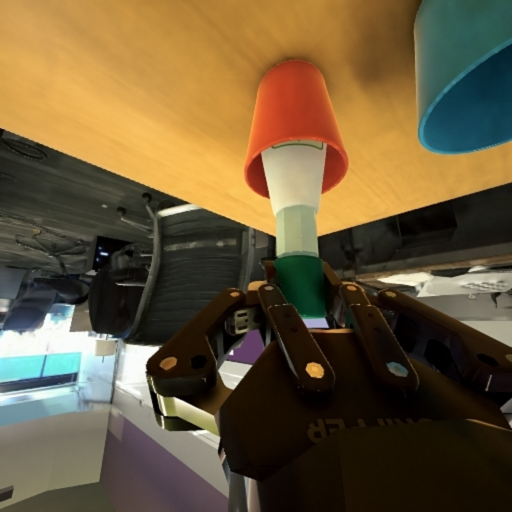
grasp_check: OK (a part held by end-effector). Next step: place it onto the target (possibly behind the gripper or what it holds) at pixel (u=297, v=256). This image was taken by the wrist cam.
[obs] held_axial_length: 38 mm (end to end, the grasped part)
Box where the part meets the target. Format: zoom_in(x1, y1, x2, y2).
zoom_in(250, 220, 360, 330)
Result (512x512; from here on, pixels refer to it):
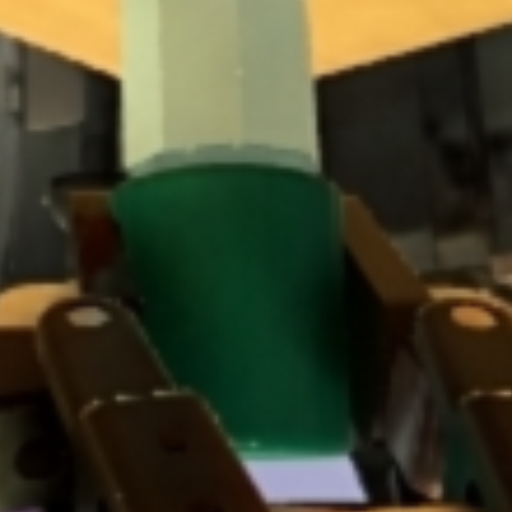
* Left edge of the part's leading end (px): [108, 195]
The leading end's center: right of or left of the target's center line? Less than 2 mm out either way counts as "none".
none
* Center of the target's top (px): [221, 172]
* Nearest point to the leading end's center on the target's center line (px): [222, 190]
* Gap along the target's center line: 2.8 mm
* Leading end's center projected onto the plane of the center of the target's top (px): [222, 175]
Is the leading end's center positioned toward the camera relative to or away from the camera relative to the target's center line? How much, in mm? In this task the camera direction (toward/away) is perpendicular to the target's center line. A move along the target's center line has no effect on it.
Unclear from this view: somewhere between 0.0 mm and 11.0 mm away. A closer look or another angle would help.
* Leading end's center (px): [223, 193]
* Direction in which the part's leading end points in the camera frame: [0.03, -0.96, 0.29]
